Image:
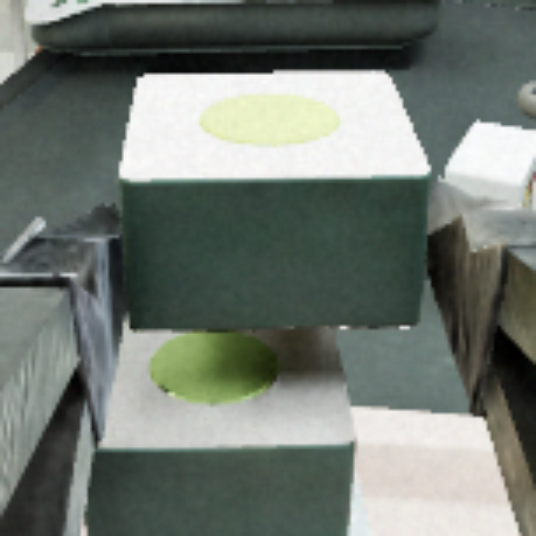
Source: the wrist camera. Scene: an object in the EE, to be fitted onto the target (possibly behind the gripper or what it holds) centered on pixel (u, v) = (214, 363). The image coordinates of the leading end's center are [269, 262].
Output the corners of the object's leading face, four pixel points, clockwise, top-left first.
[143, 205], [383, 201], [422, 329], [127, 336]
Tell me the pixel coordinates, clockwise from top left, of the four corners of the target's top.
[94, 297], [330, 293], [360, 442], [72, 447]
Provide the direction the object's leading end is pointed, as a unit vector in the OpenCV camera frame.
[0.00, 0.90, 0.43]
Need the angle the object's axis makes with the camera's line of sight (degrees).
61°
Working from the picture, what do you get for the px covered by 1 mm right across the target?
7.1
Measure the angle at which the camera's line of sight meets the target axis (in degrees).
56°
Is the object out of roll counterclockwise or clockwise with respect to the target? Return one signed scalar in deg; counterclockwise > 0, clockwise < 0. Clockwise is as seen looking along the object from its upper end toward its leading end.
-1
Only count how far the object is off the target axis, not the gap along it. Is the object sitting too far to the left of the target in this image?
No
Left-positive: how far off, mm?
-7.6 mm
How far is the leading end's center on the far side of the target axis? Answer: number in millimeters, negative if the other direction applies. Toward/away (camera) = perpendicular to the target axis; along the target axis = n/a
3.5
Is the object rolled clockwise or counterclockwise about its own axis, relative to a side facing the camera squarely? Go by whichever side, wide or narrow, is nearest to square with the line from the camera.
counterclockwise
